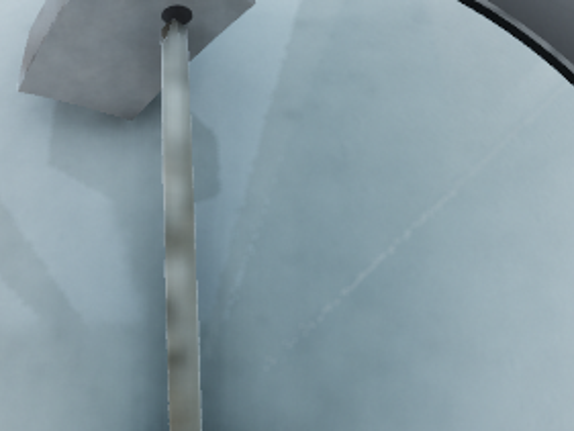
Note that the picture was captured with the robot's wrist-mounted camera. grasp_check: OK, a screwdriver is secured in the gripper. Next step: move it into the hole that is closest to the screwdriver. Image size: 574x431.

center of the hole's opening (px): [176, 15]
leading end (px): [173, 21]
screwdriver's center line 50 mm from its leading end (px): [178, 222]
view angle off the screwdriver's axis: 43°
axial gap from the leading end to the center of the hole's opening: 2.0 mm
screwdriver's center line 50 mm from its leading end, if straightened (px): [177, 207]

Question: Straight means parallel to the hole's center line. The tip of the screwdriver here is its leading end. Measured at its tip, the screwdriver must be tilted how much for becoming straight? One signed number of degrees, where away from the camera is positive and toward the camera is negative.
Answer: +6°
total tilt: 6°
